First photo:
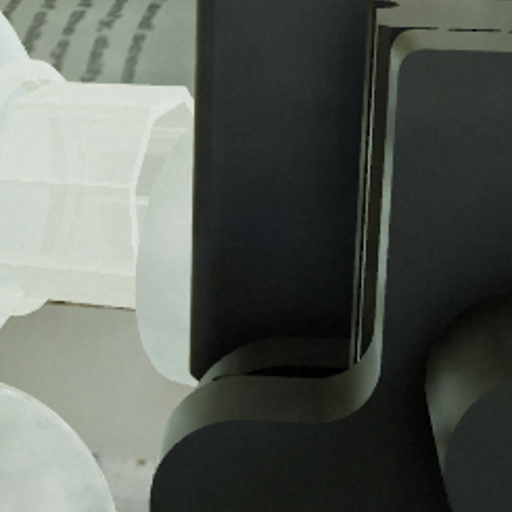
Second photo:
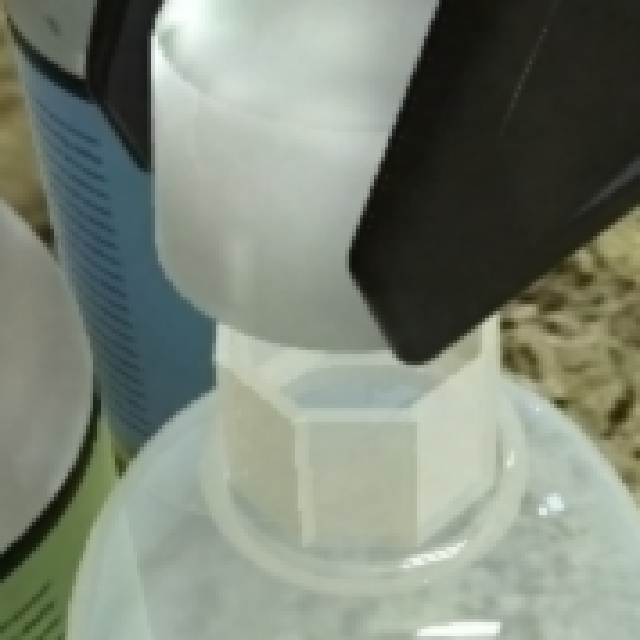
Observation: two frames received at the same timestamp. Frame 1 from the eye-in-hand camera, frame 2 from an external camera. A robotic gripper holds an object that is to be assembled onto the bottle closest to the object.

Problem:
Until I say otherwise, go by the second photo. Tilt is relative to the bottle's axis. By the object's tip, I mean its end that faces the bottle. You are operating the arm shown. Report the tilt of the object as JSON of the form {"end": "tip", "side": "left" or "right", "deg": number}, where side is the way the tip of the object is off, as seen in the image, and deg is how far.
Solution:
{"end": "tip", "side": "left", "deg": 4}
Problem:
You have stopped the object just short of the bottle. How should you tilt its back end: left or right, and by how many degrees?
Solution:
Left, 4°
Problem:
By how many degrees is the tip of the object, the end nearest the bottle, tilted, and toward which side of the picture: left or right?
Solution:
4° to the left
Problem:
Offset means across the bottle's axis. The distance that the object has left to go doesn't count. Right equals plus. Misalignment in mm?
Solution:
-1 mm
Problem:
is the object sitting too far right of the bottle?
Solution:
no
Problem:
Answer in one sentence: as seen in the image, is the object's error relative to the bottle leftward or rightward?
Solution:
Its error is leftward.
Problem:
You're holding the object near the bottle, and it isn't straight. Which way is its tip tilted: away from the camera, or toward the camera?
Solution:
toward
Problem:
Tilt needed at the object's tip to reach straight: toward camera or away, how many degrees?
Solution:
Away, 8°
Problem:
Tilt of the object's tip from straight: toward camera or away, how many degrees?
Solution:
Toward, 8°
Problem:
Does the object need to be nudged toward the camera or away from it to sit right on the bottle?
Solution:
Toward it
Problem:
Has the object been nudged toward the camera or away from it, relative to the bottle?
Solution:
Away from it
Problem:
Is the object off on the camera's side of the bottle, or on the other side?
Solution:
the other side
